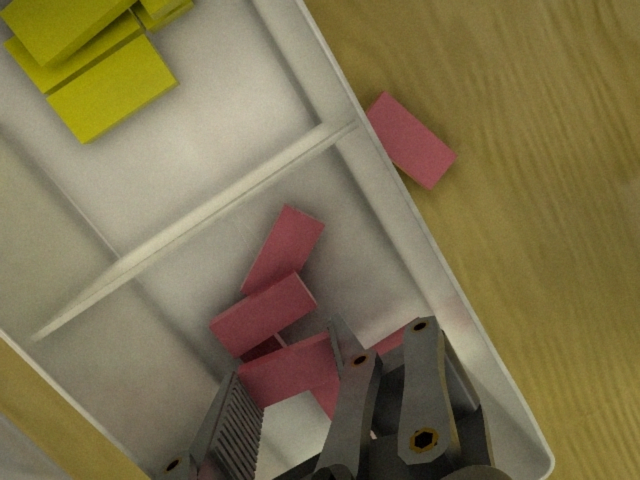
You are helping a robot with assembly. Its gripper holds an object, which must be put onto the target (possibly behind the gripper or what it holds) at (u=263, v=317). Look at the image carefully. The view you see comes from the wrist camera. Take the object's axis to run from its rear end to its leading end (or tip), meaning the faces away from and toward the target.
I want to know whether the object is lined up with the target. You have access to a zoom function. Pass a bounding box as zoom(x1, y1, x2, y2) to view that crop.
zoom(160, 210, 430, 480)
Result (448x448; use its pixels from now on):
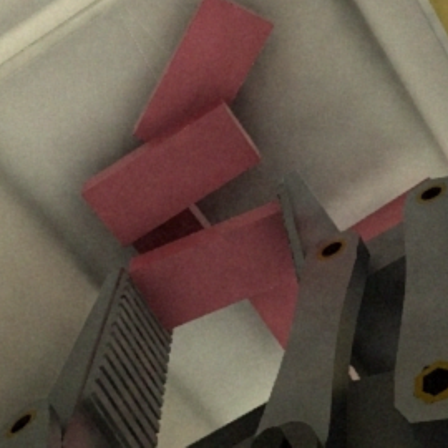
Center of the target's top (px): (172, 177)
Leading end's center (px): (221, 257)
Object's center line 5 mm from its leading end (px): (222, 267)
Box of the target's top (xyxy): [78, 103, 263, 249]
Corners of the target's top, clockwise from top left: (78, 194), (222, 103), (263, 161), (123, 249)
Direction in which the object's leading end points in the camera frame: [-0.09, -0.19, 0.98]
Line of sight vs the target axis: 26.1°
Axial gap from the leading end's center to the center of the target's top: 4 mm
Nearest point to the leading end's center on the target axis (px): (172, 184)
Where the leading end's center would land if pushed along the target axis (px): (221, 250)

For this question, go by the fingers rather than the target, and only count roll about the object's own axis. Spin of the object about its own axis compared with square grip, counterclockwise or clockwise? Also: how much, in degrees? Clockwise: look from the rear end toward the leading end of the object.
7.9° clockwise

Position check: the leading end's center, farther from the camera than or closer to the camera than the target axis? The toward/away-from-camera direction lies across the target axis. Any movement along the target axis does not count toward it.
Farther

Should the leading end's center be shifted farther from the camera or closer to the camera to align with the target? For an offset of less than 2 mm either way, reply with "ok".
Closer

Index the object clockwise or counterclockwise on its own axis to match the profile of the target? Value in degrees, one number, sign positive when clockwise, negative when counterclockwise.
-11.3

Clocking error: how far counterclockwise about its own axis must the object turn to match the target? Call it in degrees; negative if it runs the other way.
11.3

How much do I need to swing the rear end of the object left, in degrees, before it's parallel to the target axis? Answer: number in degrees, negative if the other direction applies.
-1.9

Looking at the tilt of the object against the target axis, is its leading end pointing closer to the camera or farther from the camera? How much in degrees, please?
4.3° farther

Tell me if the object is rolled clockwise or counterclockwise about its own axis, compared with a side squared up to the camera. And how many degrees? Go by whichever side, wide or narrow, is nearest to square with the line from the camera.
18.9° counterclockwise
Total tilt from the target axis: 4.7°
